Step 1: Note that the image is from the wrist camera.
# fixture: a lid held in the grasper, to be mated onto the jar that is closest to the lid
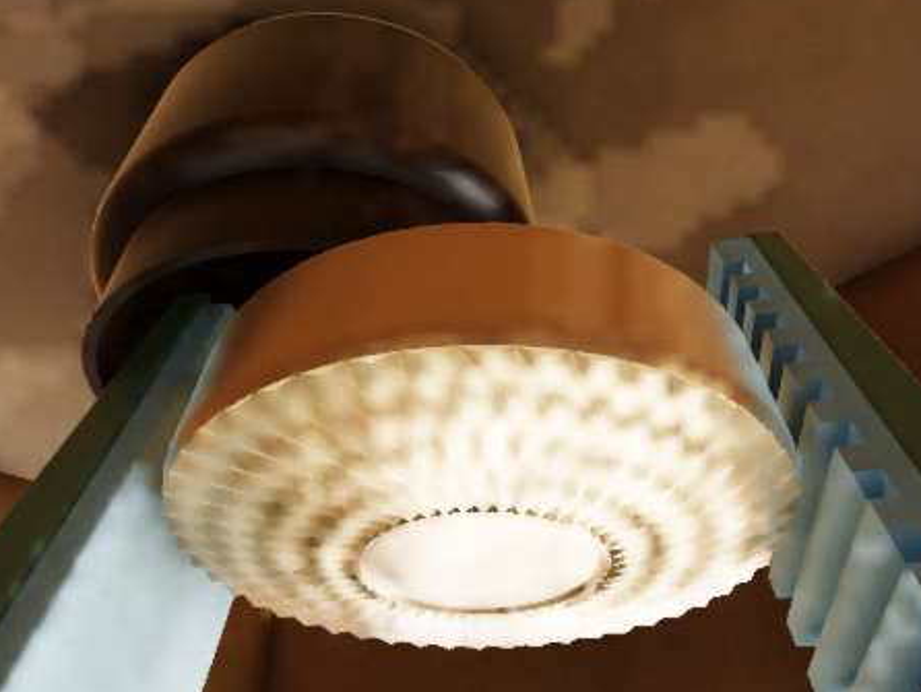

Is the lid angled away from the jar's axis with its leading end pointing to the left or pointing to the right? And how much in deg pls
5 deg right
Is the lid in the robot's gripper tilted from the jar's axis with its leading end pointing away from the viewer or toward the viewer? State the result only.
away
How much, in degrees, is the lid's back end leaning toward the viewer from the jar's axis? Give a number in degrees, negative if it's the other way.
4
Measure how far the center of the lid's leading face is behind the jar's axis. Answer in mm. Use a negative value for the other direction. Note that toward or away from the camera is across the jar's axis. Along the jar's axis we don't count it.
-2
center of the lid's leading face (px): x=480, y=427
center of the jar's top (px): x=319, y=391
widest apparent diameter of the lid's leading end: 547 px
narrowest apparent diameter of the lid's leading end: 322 px
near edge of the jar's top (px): x=296, y=238
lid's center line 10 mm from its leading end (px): x=481, y=524
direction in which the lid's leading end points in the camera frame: [0.00, -0.63, 0.77]
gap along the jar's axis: 6 mm
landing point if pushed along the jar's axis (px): x=475, y=378
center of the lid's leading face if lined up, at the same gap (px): x=312, y=442
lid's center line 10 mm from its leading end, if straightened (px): x=489, y=528
